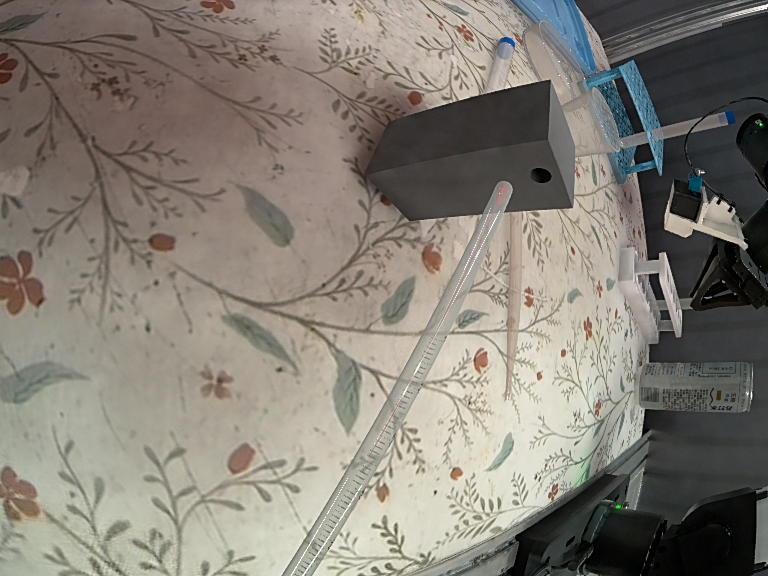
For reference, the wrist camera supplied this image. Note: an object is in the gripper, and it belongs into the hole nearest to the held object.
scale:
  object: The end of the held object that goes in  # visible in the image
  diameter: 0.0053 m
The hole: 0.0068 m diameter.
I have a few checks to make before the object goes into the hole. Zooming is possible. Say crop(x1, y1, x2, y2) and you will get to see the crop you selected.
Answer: crop(430, 120, 590, 280)
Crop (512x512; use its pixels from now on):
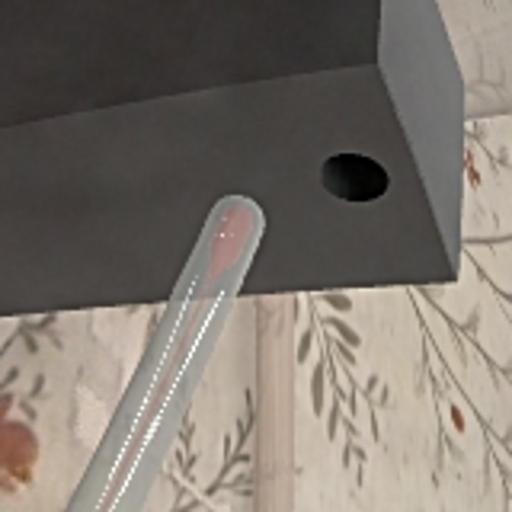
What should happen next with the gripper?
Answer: Tilt the object's tail end 8° to the right and 10° away from the viewer, pivoting on its leading end. Shift the object 10.0 mm to the right and 3.2 mm toward the viewer. Then slide it straight in.
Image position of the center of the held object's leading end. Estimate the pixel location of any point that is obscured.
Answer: [244, 206]
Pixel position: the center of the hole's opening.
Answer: [353, 178]
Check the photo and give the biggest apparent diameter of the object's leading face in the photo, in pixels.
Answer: 49 px
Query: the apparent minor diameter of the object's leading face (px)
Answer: 36 px
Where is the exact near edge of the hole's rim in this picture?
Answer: [358, 154]
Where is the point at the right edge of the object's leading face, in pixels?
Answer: [267, 212]
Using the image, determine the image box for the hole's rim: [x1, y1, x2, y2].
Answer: [318, 153, 389, 202]
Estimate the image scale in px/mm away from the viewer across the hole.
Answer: 7.0
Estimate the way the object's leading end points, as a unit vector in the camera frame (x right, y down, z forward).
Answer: [0.48, -0.78, 0.41]
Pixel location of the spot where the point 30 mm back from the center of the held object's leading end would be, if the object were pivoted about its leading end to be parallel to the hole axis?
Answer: [187, 482]
